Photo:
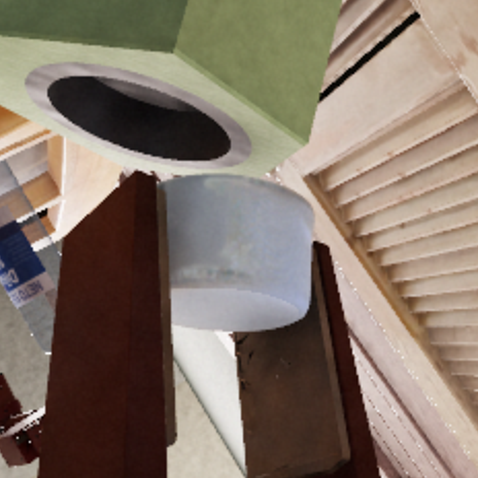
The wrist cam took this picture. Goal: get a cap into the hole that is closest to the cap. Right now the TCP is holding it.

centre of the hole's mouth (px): [140, 123]
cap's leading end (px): [224, 215]
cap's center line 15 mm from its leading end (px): [219, 297]
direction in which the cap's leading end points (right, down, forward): [0.06, -0.94, 0.33]
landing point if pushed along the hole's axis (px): [240, 153]
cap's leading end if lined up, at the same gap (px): [122, 186]
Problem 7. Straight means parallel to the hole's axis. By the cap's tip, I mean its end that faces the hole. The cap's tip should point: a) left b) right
b
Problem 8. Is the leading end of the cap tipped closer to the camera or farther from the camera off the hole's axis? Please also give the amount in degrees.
farther, 11 degrees
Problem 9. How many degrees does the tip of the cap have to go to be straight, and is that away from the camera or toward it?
11°, toward the camera
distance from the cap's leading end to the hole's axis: 18 mm
